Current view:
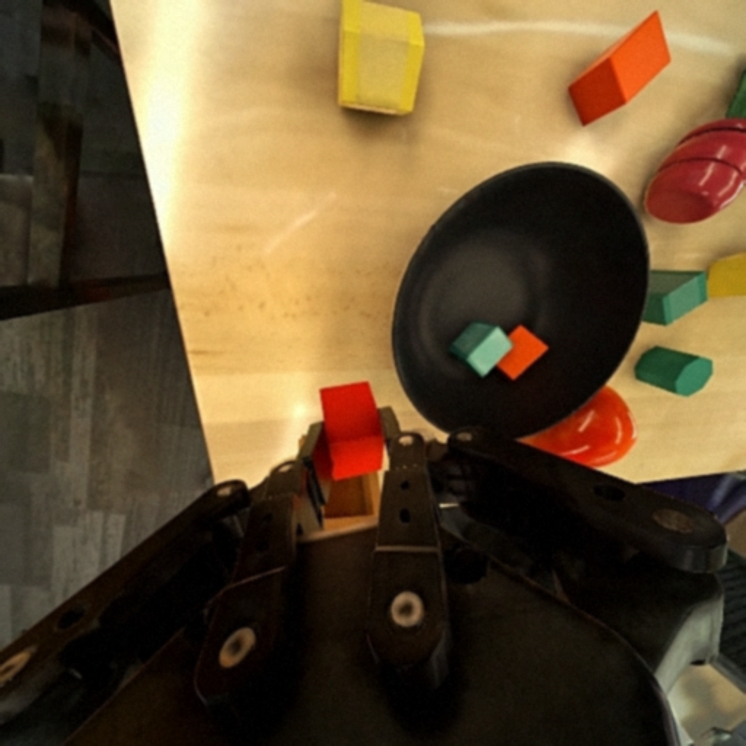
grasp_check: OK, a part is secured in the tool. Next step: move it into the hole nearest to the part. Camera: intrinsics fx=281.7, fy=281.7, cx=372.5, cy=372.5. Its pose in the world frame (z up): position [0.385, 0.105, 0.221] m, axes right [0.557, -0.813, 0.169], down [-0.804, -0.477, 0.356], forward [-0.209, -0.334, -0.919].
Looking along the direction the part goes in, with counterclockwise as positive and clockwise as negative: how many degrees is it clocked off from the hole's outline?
6.0°
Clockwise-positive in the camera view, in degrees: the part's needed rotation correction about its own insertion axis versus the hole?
6.0°
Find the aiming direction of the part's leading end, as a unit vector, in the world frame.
[-0.73, -0.55, -0.41]
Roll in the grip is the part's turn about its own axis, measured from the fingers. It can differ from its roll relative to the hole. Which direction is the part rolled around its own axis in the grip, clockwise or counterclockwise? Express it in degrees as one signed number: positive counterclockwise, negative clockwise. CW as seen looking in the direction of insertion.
+4.9
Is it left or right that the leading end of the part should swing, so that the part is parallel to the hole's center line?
left
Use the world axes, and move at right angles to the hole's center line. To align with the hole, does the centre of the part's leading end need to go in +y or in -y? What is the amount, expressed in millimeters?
-y, 1.2 mm
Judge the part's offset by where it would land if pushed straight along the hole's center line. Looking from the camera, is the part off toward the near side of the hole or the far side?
Far side
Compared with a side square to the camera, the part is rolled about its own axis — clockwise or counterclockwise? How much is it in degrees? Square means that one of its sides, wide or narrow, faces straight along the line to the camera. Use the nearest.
counterclockwise, 8.3°
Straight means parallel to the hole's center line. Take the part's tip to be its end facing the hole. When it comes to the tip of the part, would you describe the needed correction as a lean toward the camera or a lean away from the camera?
Toward
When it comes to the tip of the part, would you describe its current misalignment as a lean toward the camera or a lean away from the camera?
Away
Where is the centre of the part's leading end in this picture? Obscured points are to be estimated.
(352, 446)
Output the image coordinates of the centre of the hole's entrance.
(347, 485)
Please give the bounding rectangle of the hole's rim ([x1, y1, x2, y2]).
[322, 457, 374, 519]
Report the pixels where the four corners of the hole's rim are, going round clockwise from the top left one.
(322, 458), (366, 457), (374, 515), (323, 519)
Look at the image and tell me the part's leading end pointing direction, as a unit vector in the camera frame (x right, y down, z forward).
[-0.03, 0.70, 0.71]
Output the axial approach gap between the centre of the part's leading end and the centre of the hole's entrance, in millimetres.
26.0 mm
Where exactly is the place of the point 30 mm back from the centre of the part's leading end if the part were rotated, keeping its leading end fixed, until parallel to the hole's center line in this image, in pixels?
(359, 414)
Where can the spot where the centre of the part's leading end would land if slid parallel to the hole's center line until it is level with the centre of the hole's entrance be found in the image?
(347, 469)
